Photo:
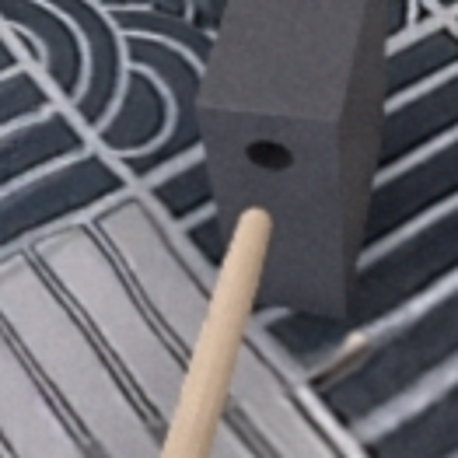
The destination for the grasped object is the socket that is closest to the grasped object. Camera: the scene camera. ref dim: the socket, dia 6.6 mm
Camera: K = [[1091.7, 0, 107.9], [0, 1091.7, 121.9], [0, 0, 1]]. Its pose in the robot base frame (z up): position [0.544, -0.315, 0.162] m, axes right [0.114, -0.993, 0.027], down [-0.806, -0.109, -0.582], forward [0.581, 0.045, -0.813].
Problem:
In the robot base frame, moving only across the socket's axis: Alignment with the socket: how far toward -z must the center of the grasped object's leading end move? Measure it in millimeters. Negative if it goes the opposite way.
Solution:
-0.2
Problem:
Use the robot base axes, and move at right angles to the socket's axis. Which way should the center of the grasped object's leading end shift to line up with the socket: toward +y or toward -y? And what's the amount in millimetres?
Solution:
+y, 0.5 mm
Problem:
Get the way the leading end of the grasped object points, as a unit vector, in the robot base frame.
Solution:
[0.98, -0.21, 0.03]
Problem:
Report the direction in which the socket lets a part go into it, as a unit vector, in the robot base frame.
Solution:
[0.98, -0.18, 0.00]
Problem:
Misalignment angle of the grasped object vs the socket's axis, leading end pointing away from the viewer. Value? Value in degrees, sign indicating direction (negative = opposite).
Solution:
-2
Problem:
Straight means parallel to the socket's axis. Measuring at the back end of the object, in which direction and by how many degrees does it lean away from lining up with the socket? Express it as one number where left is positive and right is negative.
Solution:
+2°
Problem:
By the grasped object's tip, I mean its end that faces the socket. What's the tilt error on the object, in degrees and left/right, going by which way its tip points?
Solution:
2° right
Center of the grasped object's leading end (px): [258, 214]
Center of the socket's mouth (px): [269, 155]
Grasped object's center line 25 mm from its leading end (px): [204, 392]
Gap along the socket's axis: 9.2 mm
